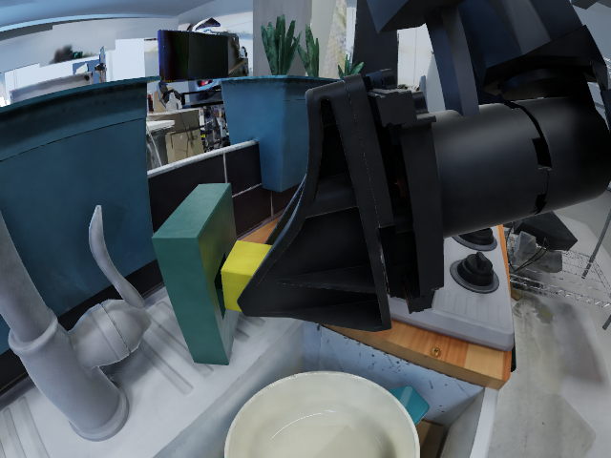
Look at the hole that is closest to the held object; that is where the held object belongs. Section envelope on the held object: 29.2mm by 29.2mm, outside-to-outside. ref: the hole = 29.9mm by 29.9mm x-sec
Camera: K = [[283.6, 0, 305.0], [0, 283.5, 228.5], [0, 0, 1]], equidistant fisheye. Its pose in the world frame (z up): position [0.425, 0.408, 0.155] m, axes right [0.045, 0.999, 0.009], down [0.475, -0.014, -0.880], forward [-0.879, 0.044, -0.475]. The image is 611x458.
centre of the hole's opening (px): (223, 285)
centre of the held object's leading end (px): (230, 274)
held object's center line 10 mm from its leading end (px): (247, 276)
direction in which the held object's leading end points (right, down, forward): [-0.99, -0.13, 0.03]
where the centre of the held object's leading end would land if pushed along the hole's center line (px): (220, 274)
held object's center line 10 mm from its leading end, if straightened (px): (247, 274)

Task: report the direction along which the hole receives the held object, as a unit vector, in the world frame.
[-0.01, -1.00, 0.00]

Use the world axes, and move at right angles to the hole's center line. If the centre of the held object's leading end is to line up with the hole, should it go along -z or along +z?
-z

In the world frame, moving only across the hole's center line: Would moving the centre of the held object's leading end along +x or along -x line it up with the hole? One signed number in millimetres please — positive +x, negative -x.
-1

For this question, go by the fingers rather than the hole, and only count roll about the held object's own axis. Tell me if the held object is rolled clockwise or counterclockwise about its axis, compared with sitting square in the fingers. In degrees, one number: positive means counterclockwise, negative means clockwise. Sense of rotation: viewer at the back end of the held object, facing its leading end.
1

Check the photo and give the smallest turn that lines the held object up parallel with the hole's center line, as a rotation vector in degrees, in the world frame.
[5, 0, 7]

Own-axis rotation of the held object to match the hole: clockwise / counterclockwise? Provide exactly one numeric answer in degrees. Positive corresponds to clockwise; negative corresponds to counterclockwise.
3

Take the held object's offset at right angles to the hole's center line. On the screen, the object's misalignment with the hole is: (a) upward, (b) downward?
(a) upward

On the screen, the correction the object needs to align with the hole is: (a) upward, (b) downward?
(b) downward

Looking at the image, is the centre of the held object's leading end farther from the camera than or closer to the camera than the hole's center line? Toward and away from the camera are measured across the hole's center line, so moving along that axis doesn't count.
closer

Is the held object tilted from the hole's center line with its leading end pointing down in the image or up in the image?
up

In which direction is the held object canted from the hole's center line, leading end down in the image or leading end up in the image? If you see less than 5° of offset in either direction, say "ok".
up
